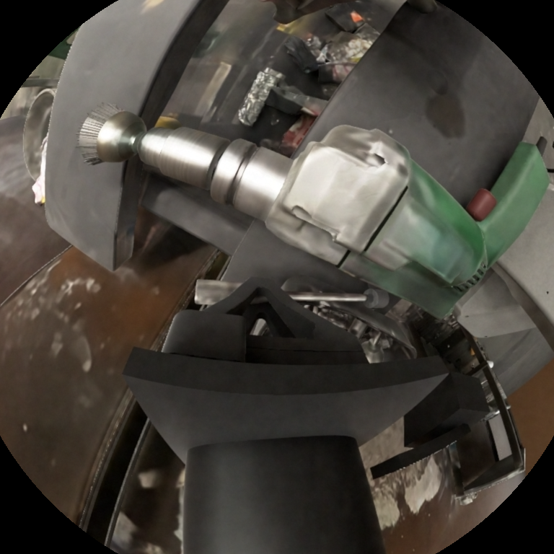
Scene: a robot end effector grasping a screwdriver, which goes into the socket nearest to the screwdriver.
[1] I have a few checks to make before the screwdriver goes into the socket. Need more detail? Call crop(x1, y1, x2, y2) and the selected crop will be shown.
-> crop(310, 250, 410, 350)
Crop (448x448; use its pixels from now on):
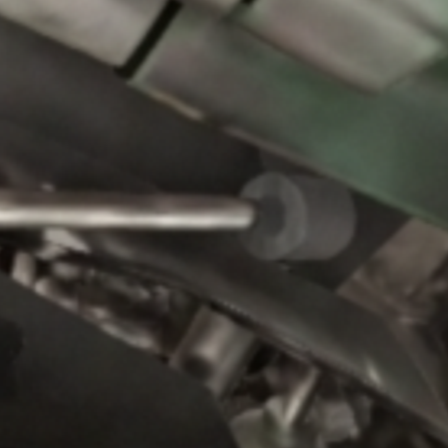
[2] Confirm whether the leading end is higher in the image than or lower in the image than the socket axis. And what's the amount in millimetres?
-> 0.4 mm higher
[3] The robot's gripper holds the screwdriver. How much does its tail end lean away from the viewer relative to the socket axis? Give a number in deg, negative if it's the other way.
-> 20
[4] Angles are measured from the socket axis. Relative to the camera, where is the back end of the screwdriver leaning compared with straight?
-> Away from the camera
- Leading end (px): (255,213)
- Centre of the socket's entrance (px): (269,216)
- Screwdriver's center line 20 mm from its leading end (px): (161,211)
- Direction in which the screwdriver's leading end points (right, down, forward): [0.96, 0.06, 0.26]
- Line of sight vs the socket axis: 30 deg
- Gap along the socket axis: 4.0 mm
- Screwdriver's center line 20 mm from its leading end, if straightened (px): (191,210)
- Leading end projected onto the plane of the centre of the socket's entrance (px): (267,213)
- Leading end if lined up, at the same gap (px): (257,216)
